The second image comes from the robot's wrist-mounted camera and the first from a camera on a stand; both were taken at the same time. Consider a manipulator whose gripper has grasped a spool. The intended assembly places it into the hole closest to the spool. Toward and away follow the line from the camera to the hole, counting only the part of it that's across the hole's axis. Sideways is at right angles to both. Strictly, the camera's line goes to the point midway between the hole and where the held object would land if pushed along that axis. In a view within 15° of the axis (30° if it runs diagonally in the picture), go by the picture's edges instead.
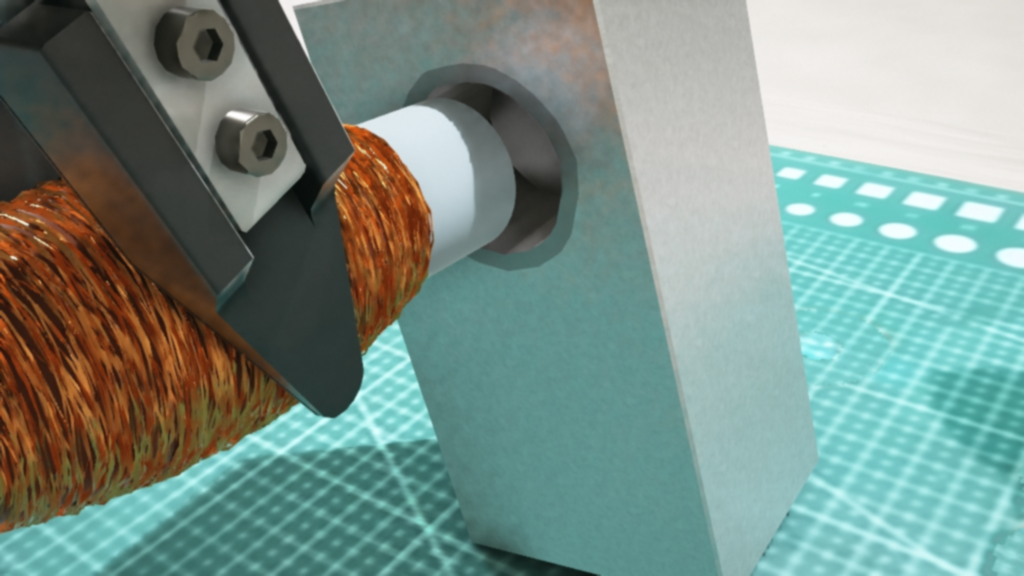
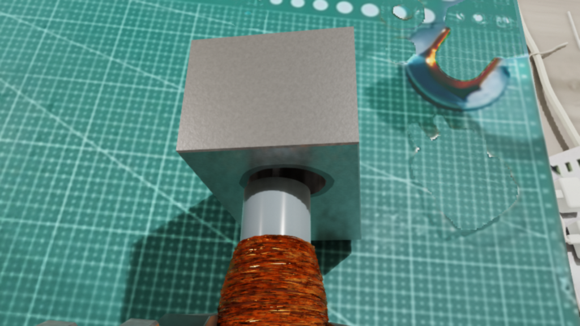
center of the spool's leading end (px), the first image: (451, 174)
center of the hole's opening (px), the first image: (484, 170)
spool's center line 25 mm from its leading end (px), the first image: (344, 224)
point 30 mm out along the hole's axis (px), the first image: (361, 250)
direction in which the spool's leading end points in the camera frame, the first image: [0.57, -0.36, 0.74]
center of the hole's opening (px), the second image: (286, 183)
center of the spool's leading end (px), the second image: (277, 192)
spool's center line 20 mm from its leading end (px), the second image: (275, 243)
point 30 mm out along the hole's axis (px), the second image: (284, 262)
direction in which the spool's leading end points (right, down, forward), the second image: [0.02, -0.86, 0.51]
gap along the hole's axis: 4.1 mm
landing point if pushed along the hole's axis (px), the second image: (277, 182)
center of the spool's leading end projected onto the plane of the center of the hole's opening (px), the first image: (466, 165)

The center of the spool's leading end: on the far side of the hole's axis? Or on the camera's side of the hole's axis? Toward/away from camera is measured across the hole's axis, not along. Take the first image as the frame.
far side

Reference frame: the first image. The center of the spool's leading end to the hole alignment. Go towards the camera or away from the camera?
towards

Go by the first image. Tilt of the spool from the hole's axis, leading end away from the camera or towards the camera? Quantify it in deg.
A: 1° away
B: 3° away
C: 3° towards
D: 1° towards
B

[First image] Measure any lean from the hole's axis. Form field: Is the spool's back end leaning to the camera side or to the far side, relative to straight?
The back end leans 3° to the camera side.

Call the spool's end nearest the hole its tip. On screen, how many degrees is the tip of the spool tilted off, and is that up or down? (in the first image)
5°, down
